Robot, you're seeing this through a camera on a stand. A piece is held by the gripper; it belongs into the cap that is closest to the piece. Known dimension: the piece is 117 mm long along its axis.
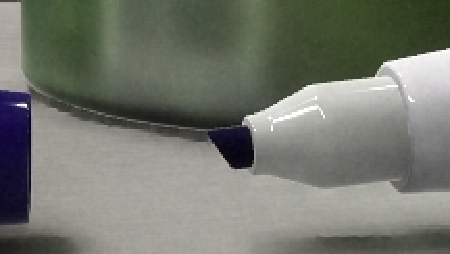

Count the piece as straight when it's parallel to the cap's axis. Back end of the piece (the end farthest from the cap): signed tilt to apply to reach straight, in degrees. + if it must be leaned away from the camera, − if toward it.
-10°
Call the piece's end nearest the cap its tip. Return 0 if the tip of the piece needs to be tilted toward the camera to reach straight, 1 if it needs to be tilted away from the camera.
1
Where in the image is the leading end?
(207, 143)
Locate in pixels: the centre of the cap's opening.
(30, 158)
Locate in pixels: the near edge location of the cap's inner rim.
(28, 158)
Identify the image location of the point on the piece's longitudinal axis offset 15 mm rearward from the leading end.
(336, 127)
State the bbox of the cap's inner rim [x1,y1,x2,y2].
[28, 101, 31, 214]
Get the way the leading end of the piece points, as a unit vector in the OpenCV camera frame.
[-0.93, 0.13, -0.33]
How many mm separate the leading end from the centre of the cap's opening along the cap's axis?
19 mm
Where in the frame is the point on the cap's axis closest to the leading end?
(207, 159)
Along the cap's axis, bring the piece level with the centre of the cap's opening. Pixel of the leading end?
(29, 141)
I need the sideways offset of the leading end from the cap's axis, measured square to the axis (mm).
2
